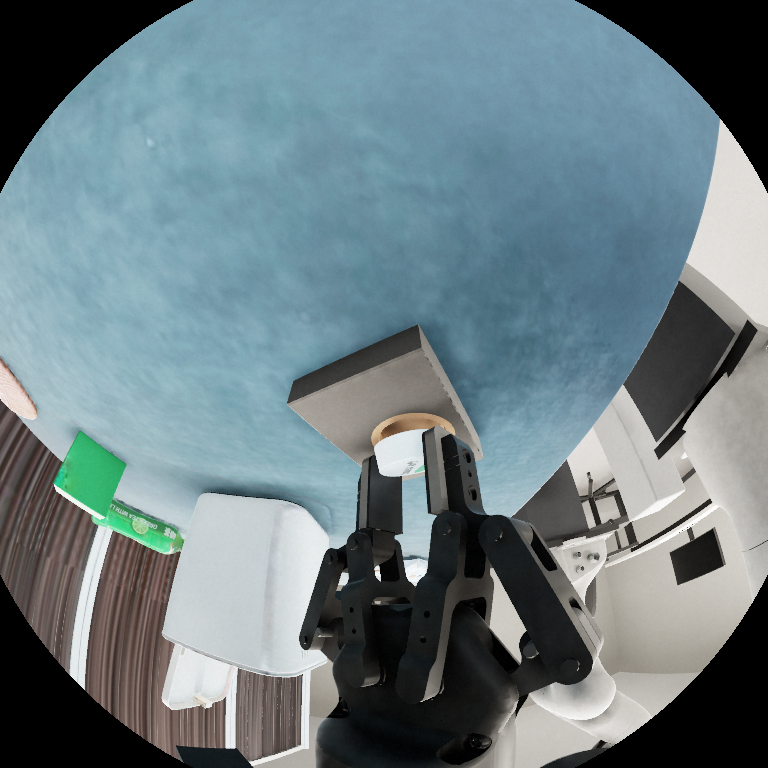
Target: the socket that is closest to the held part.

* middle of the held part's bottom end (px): (408, 442)
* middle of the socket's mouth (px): (413, 439)
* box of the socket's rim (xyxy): [378, 418, 447, 456]
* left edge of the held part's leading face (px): (374, 449)
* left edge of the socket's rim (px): (379, 441)
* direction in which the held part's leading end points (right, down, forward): [-0.17, -0.85, 0.50]
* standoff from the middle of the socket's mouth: 7.0 mm
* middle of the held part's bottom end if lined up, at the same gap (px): (414, 450)
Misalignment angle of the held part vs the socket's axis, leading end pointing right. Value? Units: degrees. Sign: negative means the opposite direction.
-8.5
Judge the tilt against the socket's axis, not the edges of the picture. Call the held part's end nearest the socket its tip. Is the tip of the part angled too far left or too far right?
Too far left
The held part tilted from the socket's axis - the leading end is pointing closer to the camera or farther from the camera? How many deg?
closer, 15.0°
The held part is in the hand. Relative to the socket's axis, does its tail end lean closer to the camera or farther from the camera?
farther
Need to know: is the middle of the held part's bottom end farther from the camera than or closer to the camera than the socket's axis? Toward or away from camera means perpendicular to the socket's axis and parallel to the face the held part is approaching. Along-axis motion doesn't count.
closer
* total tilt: 17.2°
